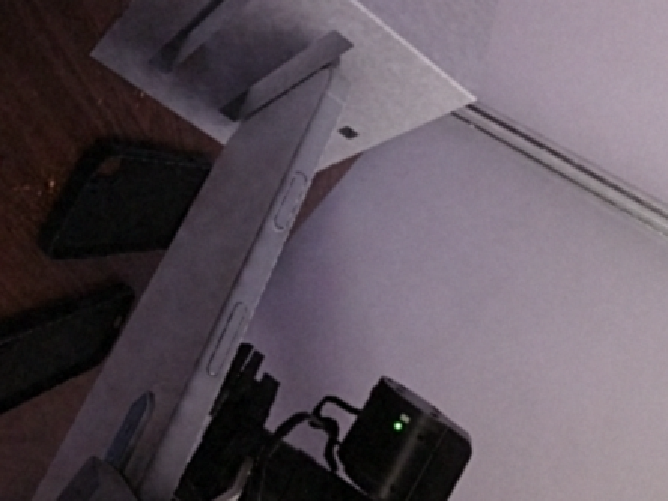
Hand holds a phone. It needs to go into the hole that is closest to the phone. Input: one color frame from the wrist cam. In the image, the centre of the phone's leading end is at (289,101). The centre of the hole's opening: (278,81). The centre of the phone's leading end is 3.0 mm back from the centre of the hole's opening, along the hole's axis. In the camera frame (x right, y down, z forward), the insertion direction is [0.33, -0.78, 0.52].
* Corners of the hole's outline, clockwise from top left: (217,110), (334,28), (355,45), (234,122)
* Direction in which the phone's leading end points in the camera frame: [0.39, -0.76, 0.52]

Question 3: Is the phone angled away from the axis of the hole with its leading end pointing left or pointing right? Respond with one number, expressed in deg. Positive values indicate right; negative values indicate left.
4

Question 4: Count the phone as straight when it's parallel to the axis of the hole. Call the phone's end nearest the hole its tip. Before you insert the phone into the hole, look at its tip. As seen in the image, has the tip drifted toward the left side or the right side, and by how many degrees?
The right side, 4 degrees

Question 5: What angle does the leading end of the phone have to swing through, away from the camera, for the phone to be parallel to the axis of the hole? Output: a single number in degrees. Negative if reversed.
0

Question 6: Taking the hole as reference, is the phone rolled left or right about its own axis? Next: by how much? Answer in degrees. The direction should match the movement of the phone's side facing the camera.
Left, 2°

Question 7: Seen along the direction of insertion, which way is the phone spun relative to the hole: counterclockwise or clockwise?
It's spun counterclockwise.

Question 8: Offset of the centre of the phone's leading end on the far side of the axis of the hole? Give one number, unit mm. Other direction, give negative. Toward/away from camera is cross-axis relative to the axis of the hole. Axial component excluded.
3.9

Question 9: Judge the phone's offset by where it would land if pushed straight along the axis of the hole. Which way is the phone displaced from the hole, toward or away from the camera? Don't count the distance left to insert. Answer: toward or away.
away
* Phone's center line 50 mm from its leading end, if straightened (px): (239,224)
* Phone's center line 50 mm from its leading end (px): (230,220)
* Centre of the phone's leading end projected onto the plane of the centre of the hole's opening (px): (292,95)
